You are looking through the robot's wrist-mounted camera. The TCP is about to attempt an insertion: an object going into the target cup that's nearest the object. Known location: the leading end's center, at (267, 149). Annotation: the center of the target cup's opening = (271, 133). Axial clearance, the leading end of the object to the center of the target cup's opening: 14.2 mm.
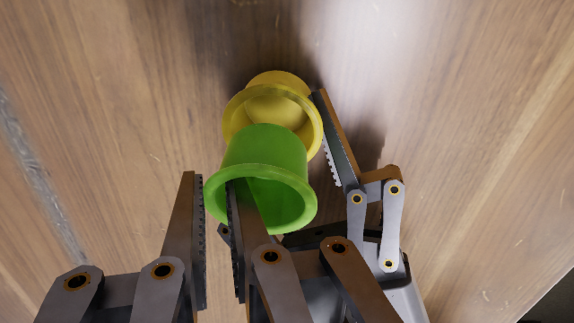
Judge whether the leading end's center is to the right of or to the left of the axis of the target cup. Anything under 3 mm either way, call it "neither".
neither
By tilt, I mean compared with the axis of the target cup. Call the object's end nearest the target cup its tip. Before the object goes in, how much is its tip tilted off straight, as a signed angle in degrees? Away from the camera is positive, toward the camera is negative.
-10°
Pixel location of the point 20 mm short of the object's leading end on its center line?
(263, 180)
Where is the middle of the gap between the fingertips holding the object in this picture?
(214, 195)
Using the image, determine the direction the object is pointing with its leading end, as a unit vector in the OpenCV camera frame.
[0.07, -0.75, 0.66]
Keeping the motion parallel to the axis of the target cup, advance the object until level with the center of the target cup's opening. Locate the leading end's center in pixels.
(270, 134)
